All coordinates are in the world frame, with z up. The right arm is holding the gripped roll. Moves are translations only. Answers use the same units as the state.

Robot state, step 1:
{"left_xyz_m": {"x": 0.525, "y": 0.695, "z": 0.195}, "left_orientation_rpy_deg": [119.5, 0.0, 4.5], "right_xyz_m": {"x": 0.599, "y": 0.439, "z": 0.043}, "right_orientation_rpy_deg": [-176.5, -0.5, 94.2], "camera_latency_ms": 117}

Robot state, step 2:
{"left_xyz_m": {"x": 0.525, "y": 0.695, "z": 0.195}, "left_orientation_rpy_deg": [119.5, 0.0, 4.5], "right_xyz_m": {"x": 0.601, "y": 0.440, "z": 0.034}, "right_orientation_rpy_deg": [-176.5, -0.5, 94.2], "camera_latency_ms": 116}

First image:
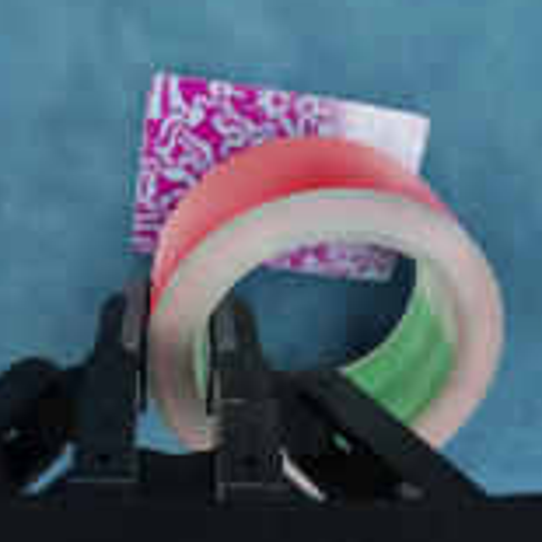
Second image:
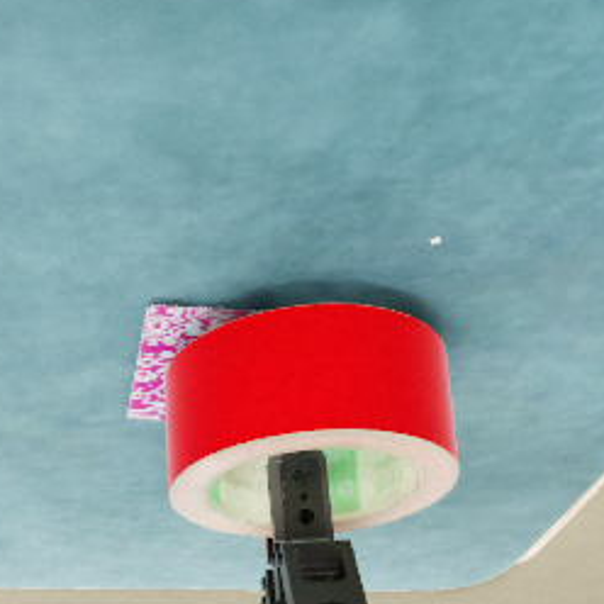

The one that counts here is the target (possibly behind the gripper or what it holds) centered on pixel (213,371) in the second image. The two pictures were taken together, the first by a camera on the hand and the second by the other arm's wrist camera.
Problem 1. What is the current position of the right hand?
{"x": 0.601, "y": 0.440, "z": 0.034}
